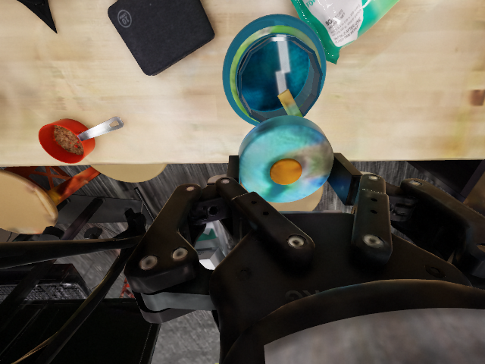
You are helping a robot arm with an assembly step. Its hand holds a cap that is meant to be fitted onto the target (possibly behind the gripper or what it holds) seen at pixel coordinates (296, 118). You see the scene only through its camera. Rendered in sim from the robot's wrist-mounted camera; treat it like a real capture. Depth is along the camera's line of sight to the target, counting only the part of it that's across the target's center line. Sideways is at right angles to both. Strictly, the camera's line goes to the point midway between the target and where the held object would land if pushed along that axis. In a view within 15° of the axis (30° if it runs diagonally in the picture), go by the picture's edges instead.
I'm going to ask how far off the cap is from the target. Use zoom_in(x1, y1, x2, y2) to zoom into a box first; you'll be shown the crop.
zoom_in(190, 70, 350, 230)
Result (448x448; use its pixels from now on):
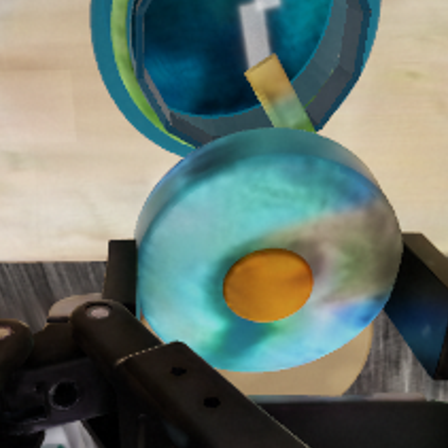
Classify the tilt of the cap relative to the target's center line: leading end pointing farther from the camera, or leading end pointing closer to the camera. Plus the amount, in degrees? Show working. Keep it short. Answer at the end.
If it were straight, the cap would be seen about 29° from end-on
It's seen about 34° from end-on
Its back end leans 34 - 29 = 5° farther from the camera, so its leading end points closer to the camera
So: Closer, 5 deg
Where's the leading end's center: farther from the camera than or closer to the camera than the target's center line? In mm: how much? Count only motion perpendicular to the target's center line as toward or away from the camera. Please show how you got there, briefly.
Leading end at (257, 246), target at (298, 135)
Gap along the axis ≈ 17.2 mm
Pushed straight on, it lands at (248, 219)
Its miss has a component of 52.9 px farther from the camera
Scale that way ≈ 3.18 px/mm
Offset = 52.9 / 3.18 = 16.6 mm
So: Farther, 16.6 mm
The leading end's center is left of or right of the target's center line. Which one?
Left
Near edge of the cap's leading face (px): (203, 142)
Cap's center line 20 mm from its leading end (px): (269, 289)
